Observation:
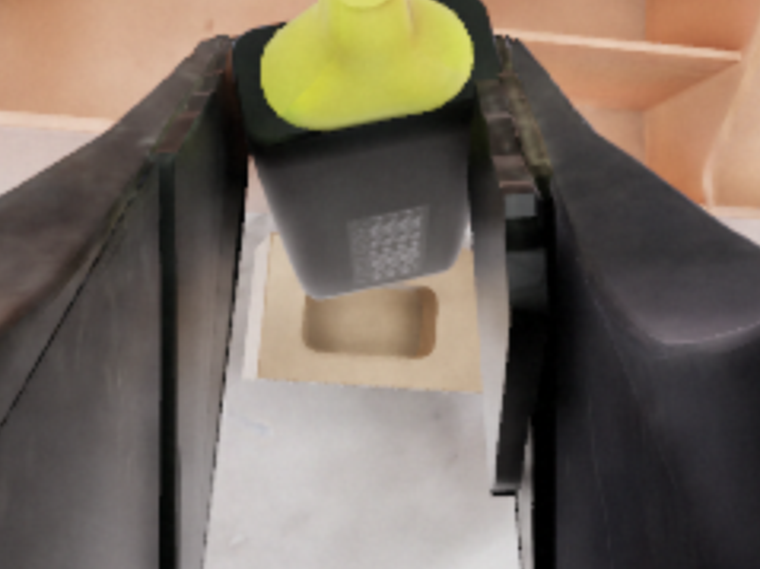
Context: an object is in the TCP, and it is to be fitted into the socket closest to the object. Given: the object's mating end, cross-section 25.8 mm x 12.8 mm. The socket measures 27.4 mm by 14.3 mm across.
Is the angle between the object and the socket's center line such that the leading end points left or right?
right
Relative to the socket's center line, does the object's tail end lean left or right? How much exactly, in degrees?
11 degrees left
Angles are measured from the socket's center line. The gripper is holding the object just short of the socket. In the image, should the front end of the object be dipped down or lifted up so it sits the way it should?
up
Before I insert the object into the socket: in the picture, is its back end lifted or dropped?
Lifted
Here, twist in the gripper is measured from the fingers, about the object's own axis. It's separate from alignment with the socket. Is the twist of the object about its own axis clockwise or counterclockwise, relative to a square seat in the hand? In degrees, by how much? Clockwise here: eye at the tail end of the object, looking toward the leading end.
12 degrees counterclockwise
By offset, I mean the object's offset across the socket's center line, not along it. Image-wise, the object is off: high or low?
High
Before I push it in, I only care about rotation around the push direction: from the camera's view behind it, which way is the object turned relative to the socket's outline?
Counterclockwise
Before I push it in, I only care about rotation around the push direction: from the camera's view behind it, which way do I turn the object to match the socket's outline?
Clockwise
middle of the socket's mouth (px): (370, 318)
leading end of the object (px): (375, 251)
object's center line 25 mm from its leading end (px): (373, 203)
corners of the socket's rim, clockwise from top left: (306, 276), (439, 287), (434, 360), (299, 350)
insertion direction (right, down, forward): [-0.23, 0.30, 0.93]
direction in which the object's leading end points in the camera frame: [-0.04, 0.47, 0.88]
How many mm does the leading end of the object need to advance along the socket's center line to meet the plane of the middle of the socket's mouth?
Unclear from nearly end-on: about 45 to 72 mm. A look from the side would settle it.
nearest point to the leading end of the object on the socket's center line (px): (436, 301)
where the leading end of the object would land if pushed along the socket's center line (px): (323, 279)
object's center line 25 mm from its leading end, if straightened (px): (407, 234)
